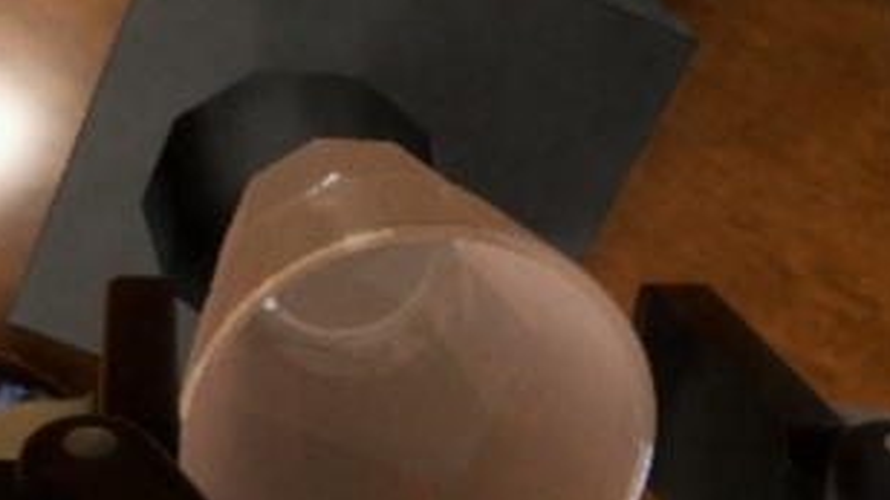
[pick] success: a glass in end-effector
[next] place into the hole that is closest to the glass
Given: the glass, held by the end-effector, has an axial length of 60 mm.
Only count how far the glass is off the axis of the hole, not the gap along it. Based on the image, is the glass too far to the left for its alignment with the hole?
No
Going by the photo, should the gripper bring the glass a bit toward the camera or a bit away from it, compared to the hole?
A bit toward the camera, 2.2 mm.
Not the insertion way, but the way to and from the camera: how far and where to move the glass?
2.2 mm closer to the camera
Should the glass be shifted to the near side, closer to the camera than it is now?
Yes
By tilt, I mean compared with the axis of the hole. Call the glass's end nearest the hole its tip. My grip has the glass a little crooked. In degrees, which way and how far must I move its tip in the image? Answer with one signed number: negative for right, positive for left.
-6°
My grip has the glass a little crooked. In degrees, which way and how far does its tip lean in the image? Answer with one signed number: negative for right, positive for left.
6°
